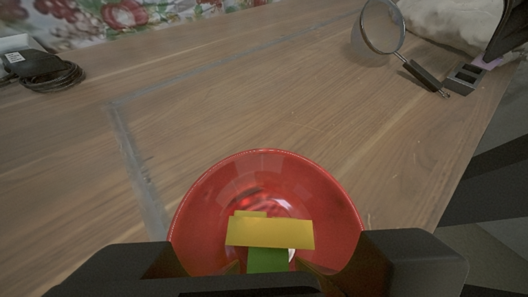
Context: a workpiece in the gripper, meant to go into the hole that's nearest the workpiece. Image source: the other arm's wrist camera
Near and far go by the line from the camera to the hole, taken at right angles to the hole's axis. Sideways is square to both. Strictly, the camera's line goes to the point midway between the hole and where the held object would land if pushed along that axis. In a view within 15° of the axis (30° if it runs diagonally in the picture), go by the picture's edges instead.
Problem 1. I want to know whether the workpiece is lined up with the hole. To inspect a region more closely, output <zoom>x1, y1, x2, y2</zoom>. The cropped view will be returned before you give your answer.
<zoom>410, 20, 510, 120</zoom>
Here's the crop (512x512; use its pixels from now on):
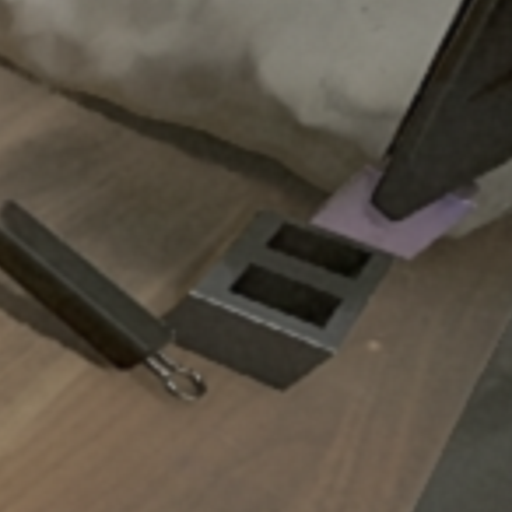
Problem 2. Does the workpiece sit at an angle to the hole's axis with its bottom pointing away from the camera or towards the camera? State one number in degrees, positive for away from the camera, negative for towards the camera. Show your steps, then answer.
If it were straight, the workpiece would be seen about 74° from end-on
It's seen about 87° from end-on
Its top leans 87 - 74 = 13° away from the camera, so its bottom points towards the camera
Answer: -13
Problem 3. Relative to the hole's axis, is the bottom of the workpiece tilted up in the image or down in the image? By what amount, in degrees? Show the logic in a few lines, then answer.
Bottom at [355, 237]
10 mm back along its center line: [388, 210]
If it were straight, that would be at [387, 211]
The difference has a component of 0.4 px up in the image
At about 3.38 px/mm, that's 0.4 / 3.38 = 0.1 mm
Its top leans asin(0.1 / 10) = 1° that way, so its bottom points down in the image
Answer: down, 1°
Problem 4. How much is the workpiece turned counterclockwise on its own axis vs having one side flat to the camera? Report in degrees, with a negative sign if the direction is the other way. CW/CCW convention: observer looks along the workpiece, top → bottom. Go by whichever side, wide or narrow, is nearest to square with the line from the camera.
4
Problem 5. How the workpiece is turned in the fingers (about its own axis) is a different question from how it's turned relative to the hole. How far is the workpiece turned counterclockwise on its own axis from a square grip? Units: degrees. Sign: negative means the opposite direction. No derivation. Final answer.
-1
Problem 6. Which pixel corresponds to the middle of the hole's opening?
[285, 294]
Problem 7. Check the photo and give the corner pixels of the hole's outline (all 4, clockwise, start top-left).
[250, 262], [344, 298], [323, 329], [227, 290]
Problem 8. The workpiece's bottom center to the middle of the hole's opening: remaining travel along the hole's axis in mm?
23.9 mm
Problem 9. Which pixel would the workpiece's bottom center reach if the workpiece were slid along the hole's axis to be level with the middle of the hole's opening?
[286, 295]
